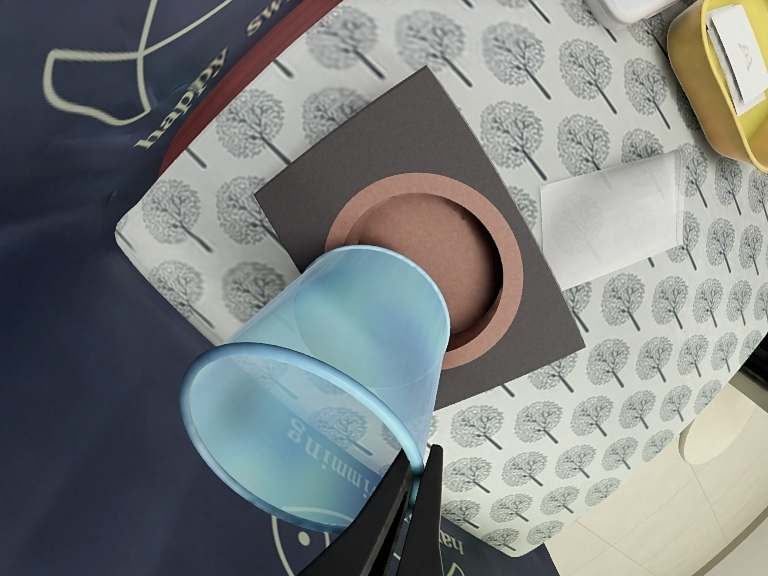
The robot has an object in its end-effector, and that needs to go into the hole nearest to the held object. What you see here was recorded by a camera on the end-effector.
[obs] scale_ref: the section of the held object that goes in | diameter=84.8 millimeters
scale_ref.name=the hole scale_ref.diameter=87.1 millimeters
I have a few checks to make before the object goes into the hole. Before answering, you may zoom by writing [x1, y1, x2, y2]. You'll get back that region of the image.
[110, 100, 530, 520]
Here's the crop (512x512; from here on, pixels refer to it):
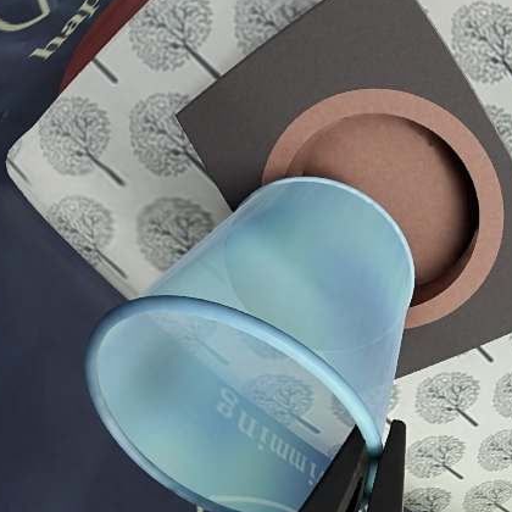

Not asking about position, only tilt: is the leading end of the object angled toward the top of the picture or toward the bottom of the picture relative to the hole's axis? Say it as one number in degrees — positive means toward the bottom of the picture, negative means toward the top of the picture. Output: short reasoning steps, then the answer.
Leading end at (315,270)
50 mm back along its center line: (275,339)
If it were straight, that would be at (267,324)
The difference has a component of 15.0 px toward the bottom of the picture
At about 2.53 px/mm, that's 15.0 / 2.53 = 5.9 mm
Its rear end leans asin(5.9 / 50) = 7° that way, so its leading end points toward the top of the picture
Answer: -7

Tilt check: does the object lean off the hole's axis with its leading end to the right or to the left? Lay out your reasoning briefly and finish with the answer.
Leading end at (315,270)
50 mm back along its center line: (275,339)
If it were straight, that would be at (267,324)
The difference has a component of 7.1 px to the right
At about 2.72 px/mm, that's 7.1 / 2.72 = 2.6 mm
Its rear end leans asin(2.6 / 50) = 3° that way, so its leading end points to the left
Answer: left

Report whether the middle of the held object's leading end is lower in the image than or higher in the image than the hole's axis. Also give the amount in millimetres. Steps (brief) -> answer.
Leading end at (315,270), hole at (375,217)
Gap along the axis ≈ 11.3 mm
Pushed straight in, it lands at (323,261)
Its miss has a component of 49.3 px toward the bottom of the picture
Scale that way ≈ 2.18 px/mm
Offset = 49.3 / 2.18 = 22.6 mm
Answer: 22.6 mm lower

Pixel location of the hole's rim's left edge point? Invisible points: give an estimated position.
(279,209)

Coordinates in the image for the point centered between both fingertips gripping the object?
(385,424)

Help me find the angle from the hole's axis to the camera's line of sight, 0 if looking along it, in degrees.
20

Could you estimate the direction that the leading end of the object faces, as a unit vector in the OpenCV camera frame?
[0.24, -0.40, 0.88]
